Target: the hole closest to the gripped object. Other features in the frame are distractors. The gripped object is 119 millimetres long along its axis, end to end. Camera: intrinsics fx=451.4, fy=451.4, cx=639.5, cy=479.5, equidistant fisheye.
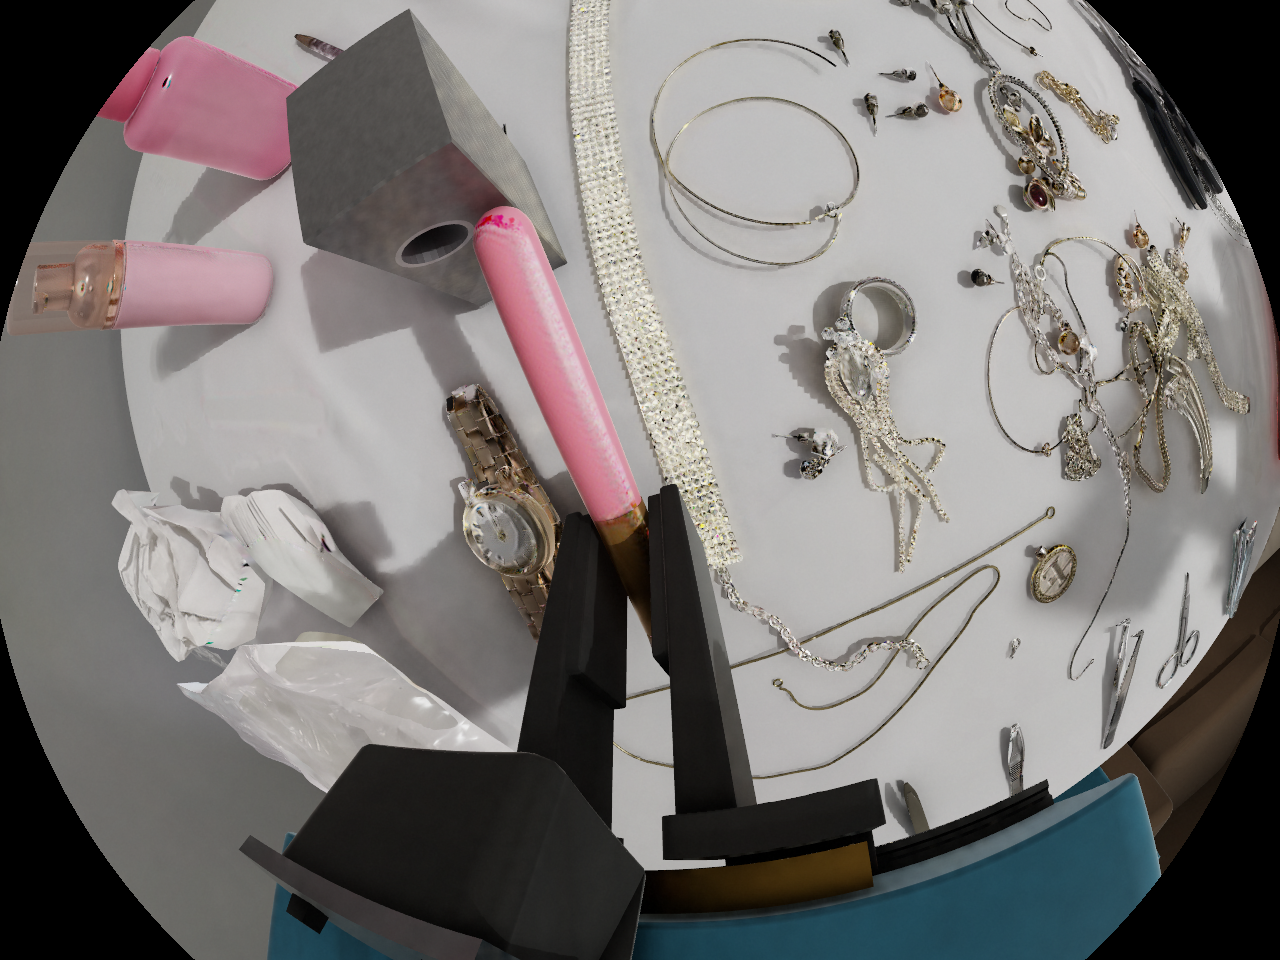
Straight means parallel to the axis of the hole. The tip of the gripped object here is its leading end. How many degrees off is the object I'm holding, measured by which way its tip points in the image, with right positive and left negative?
-2°
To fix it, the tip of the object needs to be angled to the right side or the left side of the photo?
It needs to be angled to the right side.
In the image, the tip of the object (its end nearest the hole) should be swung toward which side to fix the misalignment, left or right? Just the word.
right
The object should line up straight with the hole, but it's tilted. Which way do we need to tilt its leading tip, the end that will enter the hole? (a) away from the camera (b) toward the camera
a
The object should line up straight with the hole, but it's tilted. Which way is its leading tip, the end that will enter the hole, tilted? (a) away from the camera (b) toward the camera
b
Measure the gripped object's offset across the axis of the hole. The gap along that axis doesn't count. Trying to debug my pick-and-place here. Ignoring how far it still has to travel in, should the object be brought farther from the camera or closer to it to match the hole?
Farther
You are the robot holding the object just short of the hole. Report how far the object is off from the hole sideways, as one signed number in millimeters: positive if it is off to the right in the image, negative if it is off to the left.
+13.8 mm
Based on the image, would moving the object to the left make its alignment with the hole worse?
No
